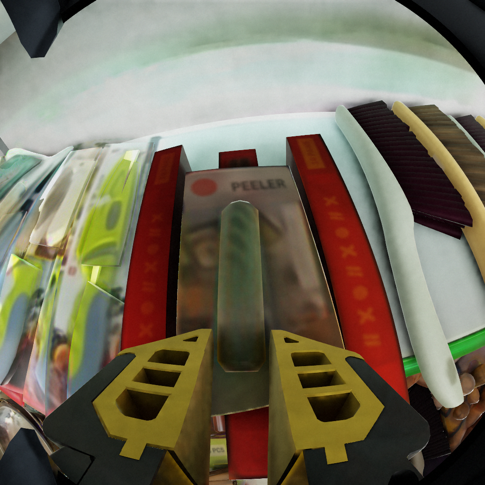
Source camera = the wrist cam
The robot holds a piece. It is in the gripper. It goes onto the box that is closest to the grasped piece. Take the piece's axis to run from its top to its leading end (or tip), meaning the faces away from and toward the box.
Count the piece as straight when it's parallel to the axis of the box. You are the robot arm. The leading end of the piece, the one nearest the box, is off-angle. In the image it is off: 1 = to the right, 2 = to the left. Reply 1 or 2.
2
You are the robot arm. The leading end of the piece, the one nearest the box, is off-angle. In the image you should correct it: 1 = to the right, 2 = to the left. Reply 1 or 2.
1
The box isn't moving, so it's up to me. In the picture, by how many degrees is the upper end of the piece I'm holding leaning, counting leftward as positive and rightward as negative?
-7°
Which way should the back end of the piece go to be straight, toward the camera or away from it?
Away from the camera, by 2°.
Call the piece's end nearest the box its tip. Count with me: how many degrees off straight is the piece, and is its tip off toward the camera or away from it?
2 degrees, away from the camera.
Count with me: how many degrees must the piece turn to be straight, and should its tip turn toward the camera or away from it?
2 degrees, toward the camera.
